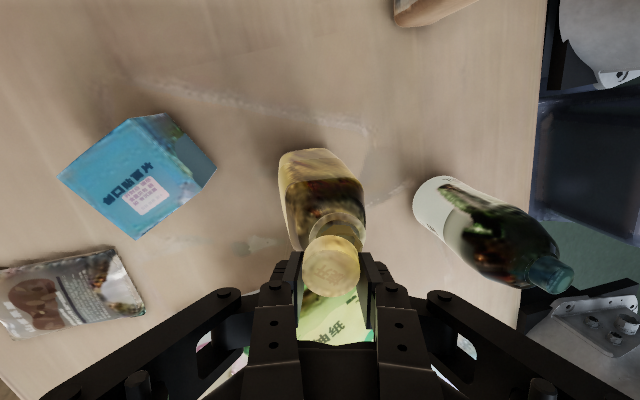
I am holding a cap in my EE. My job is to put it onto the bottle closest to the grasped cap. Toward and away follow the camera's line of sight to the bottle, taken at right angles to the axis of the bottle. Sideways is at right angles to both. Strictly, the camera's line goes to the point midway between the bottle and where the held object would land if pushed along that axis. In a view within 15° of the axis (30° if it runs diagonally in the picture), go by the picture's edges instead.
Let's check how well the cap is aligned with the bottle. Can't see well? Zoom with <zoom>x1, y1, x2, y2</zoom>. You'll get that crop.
<zoom>270, 200, 390, 320</zoom>
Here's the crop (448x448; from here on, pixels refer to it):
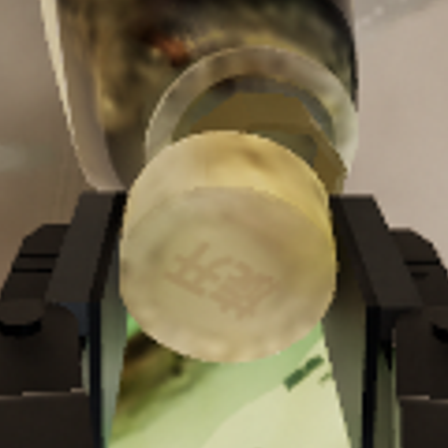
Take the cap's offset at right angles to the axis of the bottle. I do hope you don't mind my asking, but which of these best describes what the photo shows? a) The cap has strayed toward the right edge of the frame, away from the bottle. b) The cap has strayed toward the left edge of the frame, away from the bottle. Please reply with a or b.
b
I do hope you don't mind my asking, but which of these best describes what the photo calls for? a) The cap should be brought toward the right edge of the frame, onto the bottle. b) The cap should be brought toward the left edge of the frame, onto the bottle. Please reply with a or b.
a
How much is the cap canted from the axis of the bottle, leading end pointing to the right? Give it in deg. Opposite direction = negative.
+9
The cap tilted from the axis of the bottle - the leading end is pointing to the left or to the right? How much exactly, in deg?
Right, 9°
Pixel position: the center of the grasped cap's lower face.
[226, 217]
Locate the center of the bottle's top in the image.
[270, 191]
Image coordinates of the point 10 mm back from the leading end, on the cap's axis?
[229, 258]
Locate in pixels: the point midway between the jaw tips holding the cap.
[226, 274]
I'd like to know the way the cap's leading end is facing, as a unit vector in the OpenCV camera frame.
[-0.01, -0.36, 0.93]
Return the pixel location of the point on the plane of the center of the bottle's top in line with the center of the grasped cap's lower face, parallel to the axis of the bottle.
[219, 197]
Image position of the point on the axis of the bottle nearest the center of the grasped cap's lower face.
[279, 212]
